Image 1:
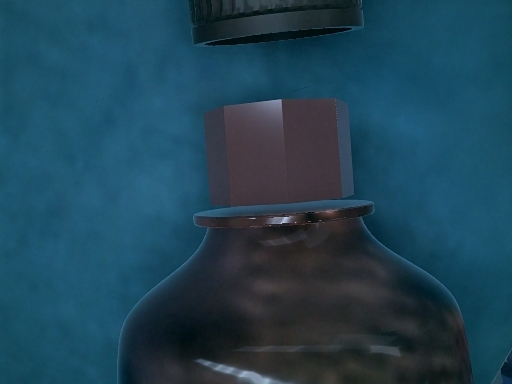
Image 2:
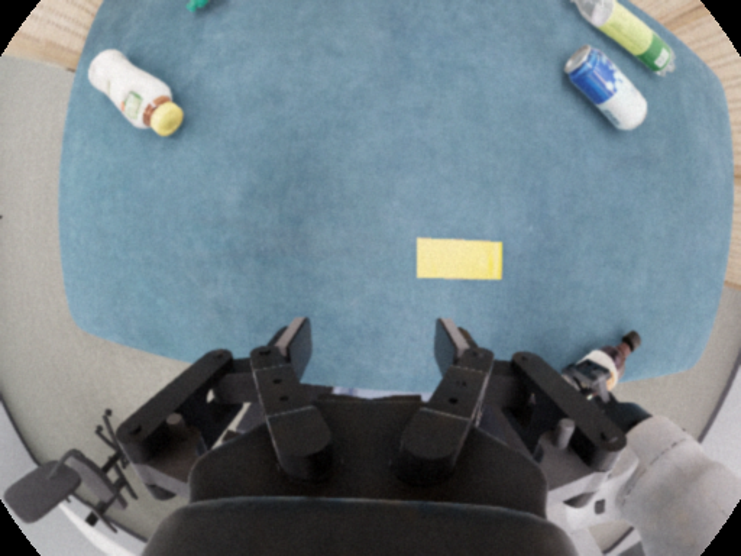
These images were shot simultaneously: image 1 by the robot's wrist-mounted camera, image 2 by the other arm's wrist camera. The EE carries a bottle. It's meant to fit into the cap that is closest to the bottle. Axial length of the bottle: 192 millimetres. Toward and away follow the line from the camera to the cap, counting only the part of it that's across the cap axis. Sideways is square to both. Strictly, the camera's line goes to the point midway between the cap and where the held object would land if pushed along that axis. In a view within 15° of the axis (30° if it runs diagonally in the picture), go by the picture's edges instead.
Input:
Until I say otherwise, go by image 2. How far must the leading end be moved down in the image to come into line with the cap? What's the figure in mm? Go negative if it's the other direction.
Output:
-3.1

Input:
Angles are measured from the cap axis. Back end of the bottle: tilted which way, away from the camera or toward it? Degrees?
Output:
Toward the camera, 8°

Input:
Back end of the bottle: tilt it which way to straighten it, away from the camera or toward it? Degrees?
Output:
Away from the camera, 8°

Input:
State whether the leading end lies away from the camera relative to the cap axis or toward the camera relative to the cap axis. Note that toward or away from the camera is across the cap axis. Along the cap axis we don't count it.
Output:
Toward

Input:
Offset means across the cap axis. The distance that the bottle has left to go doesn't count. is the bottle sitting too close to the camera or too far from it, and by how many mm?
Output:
too close to the camera, 5.4 mm

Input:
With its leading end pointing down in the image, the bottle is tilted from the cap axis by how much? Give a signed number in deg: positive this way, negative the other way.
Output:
-5
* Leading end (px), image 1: (275, 107)
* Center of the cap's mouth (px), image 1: (277, 36)
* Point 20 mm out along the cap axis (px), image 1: (288, 146)
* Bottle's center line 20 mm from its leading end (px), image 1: (284, 221)
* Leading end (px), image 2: (624, 349)
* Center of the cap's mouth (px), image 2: (627, 344)
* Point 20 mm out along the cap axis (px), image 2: (619, 351)
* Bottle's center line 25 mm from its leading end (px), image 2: (615, 357)
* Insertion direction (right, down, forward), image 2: [0.91, -0.41, -0.10]
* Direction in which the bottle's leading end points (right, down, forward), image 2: [0.91, -0.41, 0.06]
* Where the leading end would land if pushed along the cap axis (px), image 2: (629, 345)
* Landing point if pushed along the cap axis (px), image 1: (268, 35)

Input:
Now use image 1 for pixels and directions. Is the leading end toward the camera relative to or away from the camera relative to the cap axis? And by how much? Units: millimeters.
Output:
Can't tell exactly from this view: probably between 9.0 mm toward and 4.0 mm away. I'd look again from closer, or from another side.
